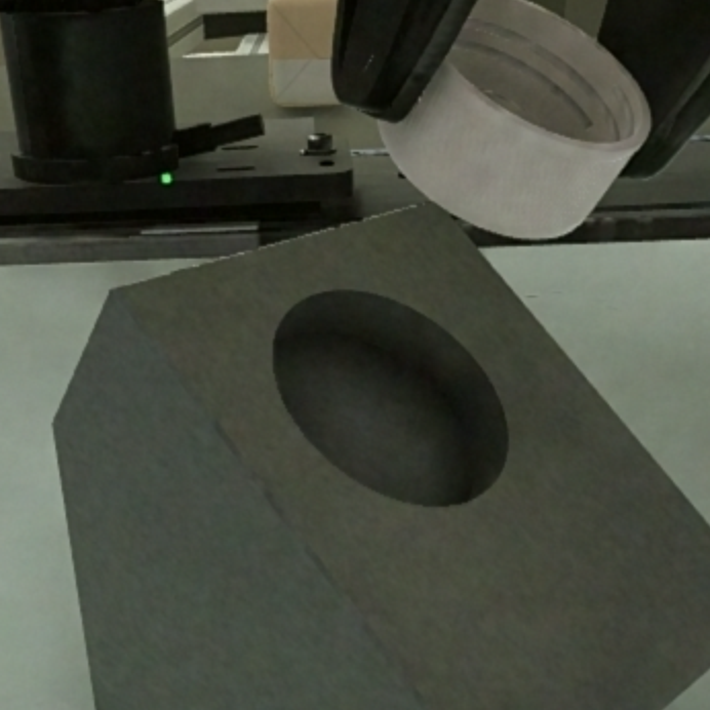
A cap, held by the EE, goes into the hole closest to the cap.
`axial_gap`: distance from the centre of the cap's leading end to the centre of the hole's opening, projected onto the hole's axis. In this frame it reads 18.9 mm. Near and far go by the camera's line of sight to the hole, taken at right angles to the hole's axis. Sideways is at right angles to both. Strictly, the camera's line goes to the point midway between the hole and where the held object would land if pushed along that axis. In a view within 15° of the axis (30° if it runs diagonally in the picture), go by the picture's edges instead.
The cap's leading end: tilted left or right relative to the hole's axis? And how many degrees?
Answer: 5.0 degrees right
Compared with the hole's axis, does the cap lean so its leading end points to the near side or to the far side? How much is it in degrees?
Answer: 1.3 degrees to the near side
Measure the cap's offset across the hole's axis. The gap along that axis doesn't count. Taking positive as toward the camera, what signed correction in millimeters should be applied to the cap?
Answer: +22.0 mm
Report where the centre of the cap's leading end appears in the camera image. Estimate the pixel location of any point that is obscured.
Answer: [479, 164]
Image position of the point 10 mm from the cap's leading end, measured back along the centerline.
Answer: [520, 94]
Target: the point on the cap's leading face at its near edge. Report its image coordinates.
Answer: [440, 212]
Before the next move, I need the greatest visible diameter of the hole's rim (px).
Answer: 268
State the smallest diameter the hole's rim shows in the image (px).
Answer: 174
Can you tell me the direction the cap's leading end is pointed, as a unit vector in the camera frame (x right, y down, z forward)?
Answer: [-0.34, 0.55, 0.76]
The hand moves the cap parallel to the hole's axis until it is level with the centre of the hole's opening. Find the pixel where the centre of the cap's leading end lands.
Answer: [404, 269]
